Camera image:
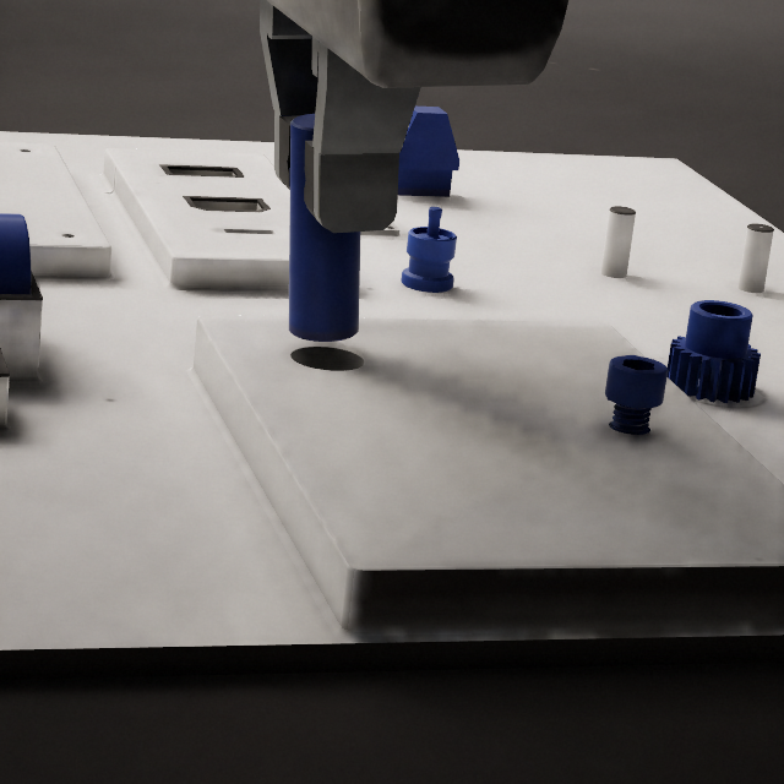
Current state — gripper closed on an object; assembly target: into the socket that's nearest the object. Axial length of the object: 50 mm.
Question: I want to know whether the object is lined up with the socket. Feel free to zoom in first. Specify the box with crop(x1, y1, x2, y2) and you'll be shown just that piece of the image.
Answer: crop(200, 190, 440, 430)
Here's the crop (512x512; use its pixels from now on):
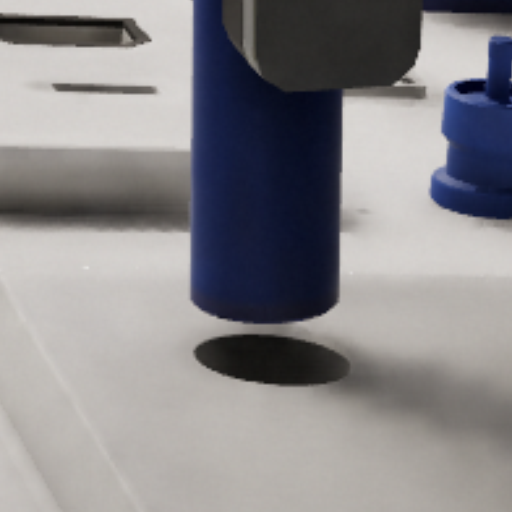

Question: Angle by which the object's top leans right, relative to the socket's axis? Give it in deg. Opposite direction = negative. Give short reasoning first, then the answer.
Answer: Leading end at (264, 301)
20 mm back along its center line: (267, 124)
If it were straight, that would be at (282, 125)
The difference has a component of 15.0 px left
At about 9.31 px/mm, that's 15.0 / 9.31 = 1.6 mm
Its top leans asin(1.6 / 20) = 5° that way, so its leading end points right
So: -5

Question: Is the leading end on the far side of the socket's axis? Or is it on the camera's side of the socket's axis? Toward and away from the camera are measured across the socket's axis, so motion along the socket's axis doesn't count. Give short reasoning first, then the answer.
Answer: Leading end at (264, 301), socket at (272, 359)
Gap along the axis ≈ 4.5 mm
Pushed straight in, it lands at (260, 340)
Its miss has a component of 17.2 px away from the camera
Scale that way ≈ 2.87 px/mm
Offset = 17.2 / 2.87 = 6.0 mm
So: far side

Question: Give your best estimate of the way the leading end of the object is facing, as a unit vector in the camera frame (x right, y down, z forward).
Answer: [-0.02, 0.94, 0.34]

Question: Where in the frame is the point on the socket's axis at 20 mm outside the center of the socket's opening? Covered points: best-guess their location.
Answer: (290, 181)

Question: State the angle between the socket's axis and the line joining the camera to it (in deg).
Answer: 72

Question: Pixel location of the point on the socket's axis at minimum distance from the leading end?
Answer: (276, 319)
